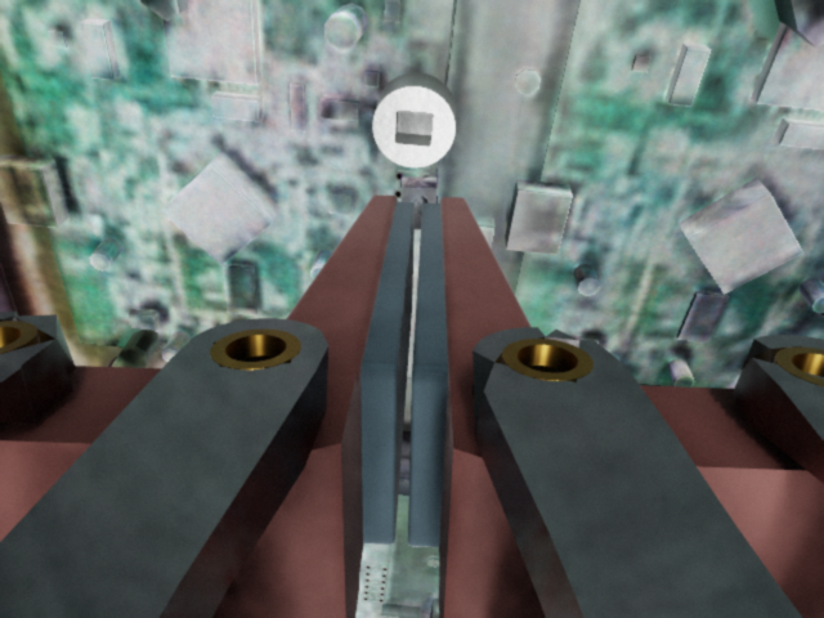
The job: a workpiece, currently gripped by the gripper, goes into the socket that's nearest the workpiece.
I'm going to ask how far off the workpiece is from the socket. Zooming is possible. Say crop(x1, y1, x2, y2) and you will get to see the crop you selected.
crop(330, 60, 520, 250)
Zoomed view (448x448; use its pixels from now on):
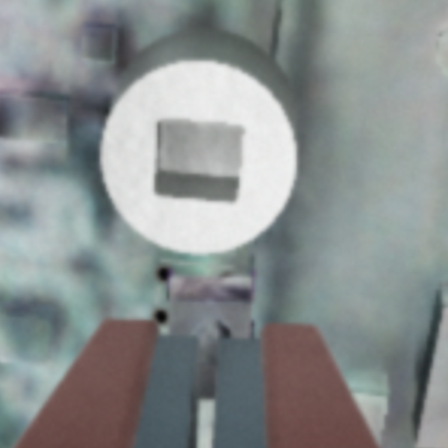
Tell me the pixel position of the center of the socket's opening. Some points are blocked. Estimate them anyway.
(198, 161)
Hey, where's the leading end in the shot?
(211, 299)
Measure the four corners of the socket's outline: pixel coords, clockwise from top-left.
(157, 117), (244, 125), (237, 203), (153, 196)
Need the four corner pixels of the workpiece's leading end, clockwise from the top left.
(168, 268), (255, 269), (253, 329), (169, 327)
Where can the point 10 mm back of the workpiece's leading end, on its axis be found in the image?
(208, 377)
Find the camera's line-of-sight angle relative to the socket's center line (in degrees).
20°
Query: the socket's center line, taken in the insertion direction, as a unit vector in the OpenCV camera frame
[0.06, -0.58, 0.81]
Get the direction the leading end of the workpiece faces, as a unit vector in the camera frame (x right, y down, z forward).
[0.04, -0.70, 0.72]
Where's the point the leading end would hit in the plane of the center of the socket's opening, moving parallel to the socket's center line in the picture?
(222, 199)
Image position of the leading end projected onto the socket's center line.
(183, 256)
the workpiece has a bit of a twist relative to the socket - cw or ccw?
ccw
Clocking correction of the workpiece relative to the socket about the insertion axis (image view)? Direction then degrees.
CW 4 deg
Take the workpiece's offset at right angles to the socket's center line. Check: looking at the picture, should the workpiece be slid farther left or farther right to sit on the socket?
Farther left
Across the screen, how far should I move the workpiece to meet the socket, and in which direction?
3 mm to the left
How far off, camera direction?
3 mm too far from the camera.
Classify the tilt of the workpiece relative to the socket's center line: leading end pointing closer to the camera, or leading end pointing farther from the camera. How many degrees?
closer, 9°
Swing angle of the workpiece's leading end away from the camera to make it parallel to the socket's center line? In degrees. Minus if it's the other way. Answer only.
9
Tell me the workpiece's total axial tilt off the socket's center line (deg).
9°
